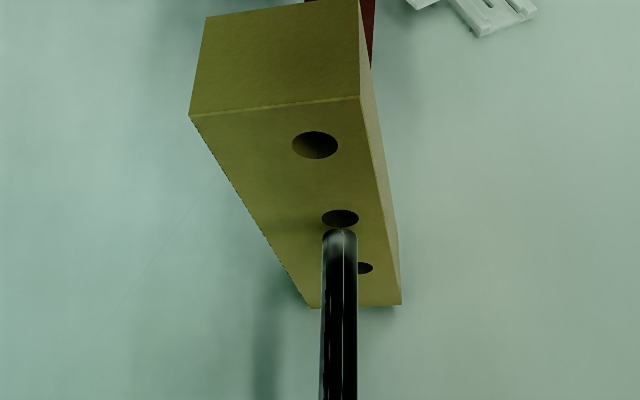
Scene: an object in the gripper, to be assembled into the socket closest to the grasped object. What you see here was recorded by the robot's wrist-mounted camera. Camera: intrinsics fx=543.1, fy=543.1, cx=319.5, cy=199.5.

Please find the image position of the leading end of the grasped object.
[340, 233]
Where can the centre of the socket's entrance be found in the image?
[340, 218]
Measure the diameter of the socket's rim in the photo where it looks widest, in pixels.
38 px
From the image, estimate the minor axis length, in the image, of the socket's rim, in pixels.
18 px
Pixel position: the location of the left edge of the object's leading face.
[322, 232]
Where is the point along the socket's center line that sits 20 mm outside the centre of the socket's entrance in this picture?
[340, 277]
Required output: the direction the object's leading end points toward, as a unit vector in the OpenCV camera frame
[0.03, -0.90, 0.43]
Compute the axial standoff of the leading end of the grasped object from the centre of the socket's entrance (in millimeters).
4.1 mm
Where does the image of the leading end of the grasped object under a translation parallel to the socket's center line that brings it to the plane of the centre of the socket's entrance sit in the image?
[340, 221]
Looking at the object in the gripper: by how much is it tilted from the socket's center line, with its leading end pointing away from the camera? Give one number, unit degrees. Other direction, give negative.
-5
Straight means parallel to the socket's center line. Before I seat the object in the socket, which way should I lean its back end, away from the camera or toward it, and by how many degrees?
Toward the camera, by 5 degrees.
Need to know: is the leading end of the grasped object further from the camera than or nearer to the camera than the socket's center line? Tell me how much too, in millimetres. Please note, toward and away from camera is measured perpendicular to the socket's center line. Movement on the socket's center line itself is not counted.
further, 1.8 mm
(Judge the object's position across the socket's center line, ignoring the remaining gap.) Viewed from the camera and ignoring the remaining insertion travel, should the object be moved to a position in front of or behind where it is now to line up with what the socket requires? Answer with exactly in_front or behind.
in_front
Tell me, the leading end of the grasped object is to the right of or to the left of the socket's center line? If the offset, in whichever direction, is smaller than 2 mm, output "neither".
neither
